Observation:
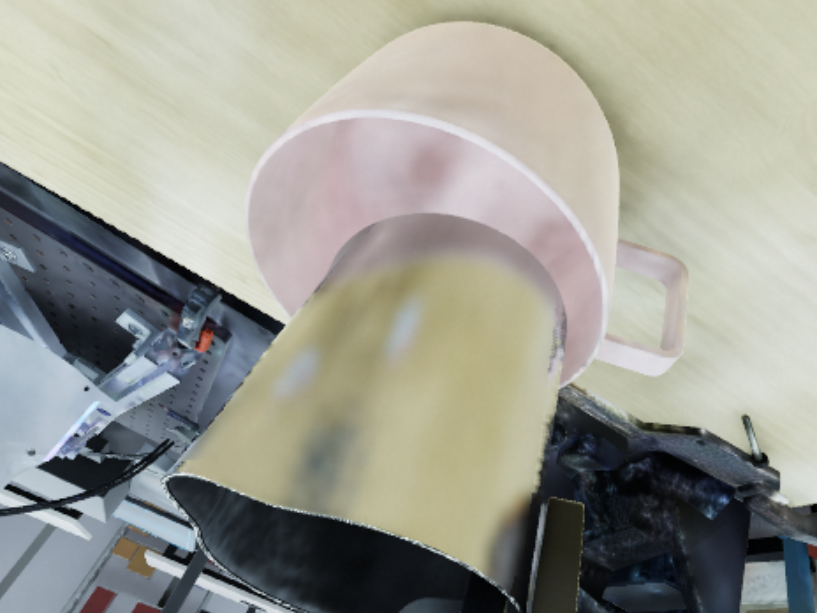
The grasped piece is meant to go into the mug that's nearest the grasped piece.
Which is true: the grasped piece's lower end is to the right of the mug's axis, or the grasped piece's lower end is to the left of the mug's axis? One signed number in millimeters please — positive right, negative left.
11

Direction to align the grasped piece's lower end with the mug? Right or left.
Left

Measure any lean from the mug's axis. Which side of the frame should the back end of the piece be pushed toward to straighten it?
Left

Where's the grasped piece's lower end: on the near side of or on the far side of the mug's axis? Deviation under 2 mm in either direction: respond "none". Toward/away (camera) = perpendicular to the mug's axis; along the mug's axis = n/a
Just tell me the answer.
Near side

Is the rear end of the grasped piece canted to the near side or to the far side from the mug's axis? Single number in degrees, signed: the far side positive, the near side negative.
-8

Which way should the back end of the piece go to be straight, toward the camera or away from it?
Away from the camera, by 8°.

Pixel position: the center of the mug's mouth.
(415, 299)

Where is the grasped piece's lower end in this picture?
(443, 319)

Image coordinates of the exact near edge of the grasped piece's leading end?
(490, 222)

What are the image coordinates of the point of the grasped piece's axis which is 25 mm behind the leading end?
(425, 377)

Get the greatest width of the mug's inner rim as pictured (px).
378

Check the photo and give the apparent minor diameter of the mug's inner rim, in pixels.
253

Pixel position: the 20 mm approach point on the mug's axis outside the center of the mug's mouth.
(394, 343)

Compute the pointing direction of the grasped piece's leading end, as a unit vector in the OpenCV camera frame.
[0.21, -0.73, 0.65]

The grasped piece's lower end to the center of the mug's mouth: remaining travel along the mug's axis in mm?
10 mm

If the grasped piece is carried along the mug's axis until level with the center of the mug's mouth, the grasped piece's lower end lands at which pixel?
(452, 298)

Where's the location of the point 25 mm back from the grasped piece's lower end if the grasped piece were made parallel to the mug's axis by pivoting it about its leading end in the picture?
(417, 381)
